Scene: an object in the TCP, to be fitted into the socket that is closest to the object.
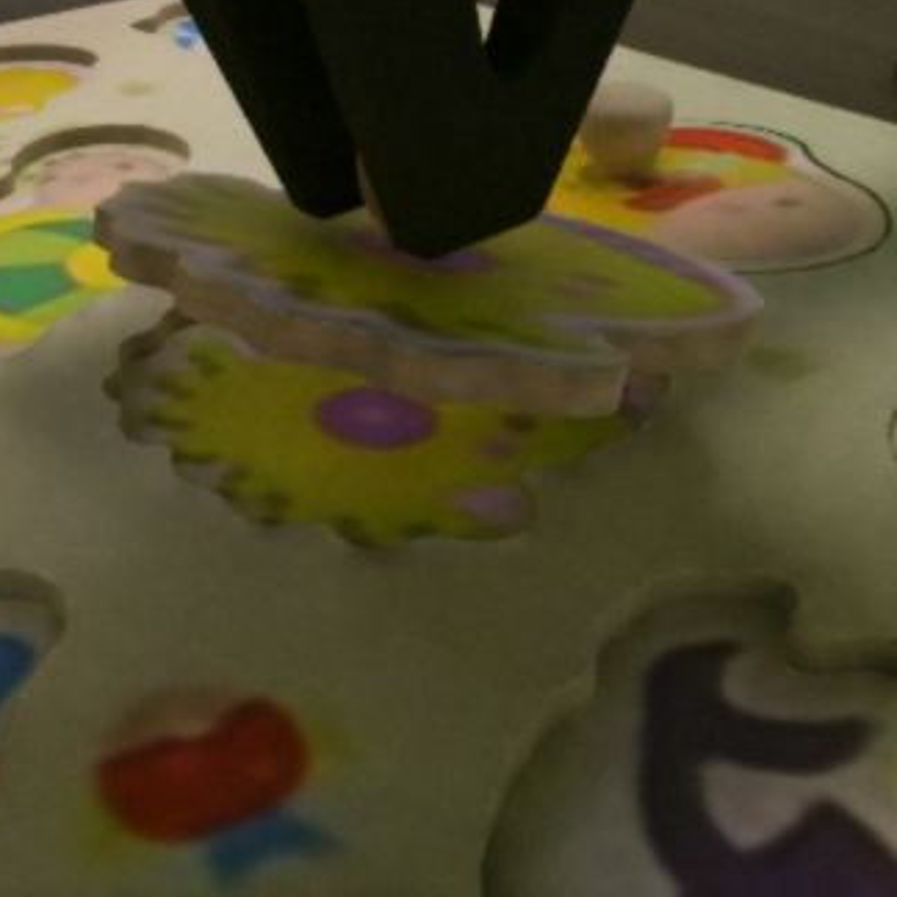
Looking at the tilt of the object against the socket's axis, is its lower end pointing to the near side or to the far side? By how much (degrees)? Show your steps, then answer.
If it were straight, the object would be seen about 65° from end-on
It's seen about 75° from end-on
Its tail end leans 75 - 65 = 10° to the far side, so its lower end points to the near side
So: Near side, 10°
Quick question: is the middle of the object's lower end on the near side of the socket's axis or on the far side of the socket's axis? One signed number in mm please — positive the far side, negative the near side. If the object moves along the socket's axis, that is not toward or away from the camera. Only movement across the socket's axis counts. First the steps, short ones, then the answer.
Lower end at [413, 287], socket at [375, 383]
Gap along the axis ≈ 19.2 mm
Pushed straight in, it lands at [415, 468]
Its miss has a component of 84.7 px to the near side
Scale that way ≈ 5.07 px/mm
Offset = 84.7 / 5.07 = 16.7 mm
So: -16.7
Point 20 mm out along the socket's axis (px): [370, 209]
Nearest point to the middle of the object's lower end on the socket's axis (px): [370, 216]
